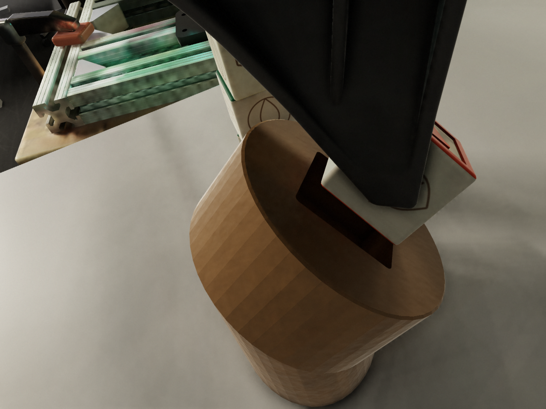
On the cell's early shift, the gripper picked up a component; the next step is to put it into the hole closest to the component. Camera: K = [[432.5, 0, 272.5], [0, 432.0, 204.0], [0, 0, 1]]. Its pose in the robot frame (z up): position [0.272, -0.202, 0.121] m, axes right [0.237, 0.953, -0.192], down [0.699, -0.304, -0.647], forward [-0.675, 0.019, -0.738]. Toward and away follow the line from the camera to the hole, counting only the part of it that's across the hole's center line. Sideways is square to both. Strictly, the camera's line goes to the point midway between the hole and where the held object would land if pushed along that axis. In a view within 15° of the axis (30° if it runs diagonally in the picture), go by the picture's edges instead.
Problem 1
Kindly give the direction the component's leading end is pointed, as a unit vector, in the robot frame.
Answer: [-0.02, -0.75, -0.66]
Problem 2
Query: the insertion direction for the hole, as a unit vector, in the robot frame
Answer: [-0.06, -0.70, -0.72]
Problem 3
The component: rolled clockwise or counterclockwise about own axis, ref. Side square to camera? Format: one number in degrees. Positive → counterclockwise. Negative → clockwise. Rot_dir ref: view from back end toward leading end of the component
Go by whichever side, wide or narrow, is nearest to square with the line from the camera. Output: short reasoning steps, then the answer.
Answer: Across its leading end, its midline runs from [324, 165] to [395, 223]
Square to the camera, that would run from [327, 161] to [394, 229]
So it's rolled about 16° counterclockwise
So: 16
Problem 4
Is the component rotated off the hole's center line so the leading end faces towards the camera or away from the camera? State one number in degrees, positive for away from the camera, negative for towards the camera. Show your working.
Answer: If it were straight, the component would be seen about 65° from end-on
It's seen about 70° from end-on
Its back end leans 70 - 65 = 5° away from the camera, so its leading end points towards the camera
So: -5
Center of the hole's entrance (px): [351, 205]
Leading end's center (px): [360, 195]
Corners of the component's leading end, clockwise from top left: [329, 149], [394, 203], [396, 248], [318, 185]
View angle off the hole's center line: 63°
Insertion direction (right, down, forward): [-0.54, 0.64, 0.55]
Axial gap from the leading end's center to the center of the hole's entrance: 4.8 mm
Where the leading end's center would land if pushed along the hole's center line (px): [351, 204]
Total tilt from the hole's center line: 5°
